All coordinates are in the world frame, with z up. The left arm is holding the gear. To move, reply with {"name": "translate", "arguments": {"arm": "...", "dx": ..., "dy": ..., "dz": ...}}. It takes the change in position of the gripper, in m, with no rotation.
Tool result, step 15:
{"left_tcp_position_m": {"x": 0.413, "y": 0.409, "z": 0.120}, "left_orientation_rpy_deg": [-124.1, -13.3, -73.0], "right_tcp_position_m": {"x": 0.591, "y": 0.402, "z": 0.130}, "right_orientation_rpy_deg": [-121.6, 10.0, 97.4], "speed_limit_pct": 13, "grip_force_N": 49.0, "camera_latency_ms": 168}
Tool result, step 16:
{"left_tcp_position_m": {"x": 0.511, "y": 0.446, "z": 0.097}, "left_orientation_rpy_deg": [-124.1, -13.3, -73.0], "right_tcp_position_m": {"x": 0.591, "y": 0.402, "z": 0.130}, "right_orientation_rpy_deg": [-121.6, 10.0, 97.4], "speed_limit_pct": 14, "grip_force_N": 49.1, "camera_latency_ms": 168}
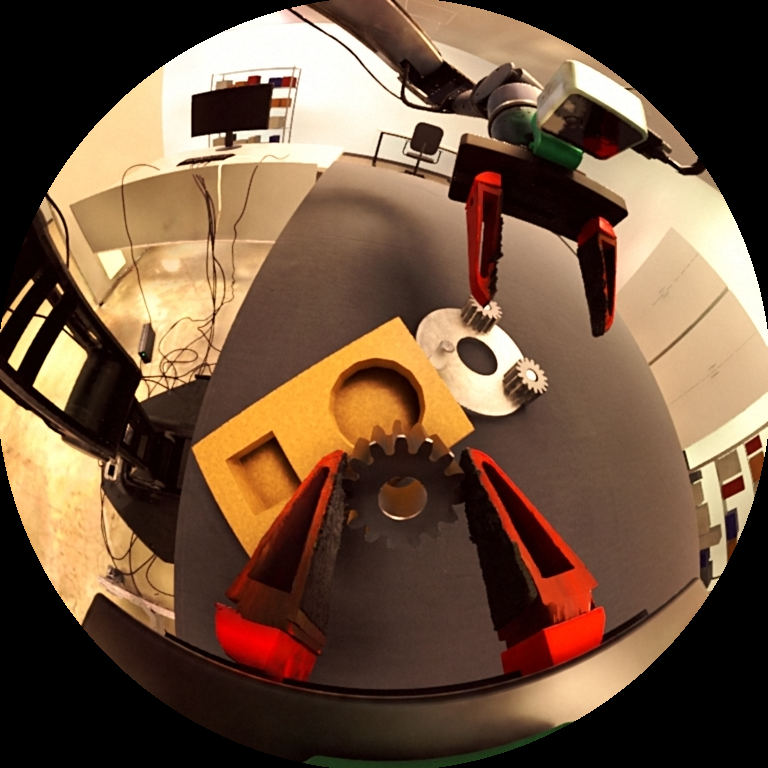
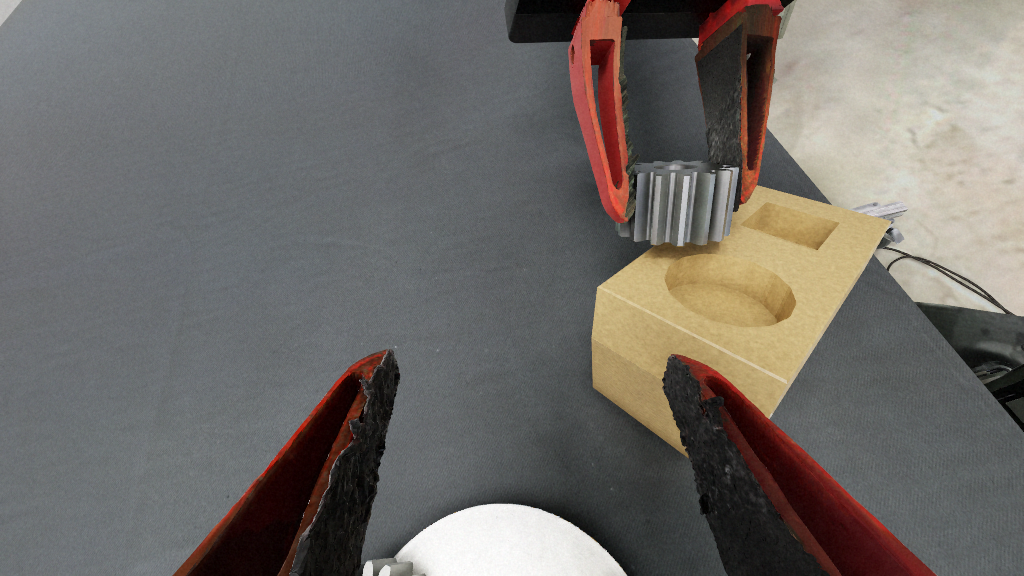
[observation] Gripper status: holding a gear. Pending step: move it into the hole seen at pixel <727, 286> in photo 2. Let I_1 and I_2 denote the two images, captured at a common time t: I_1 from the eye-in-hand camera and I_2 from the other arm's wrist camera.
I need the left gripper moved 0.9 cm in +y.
{"name": "translate", "arguments": {"arm": "left", "dx": 0.000, "dy": 0.009, "dz": 0.000}}
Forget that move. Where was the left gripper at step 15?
{"x": 0.413, "y": 0.409, "z": 0.120}
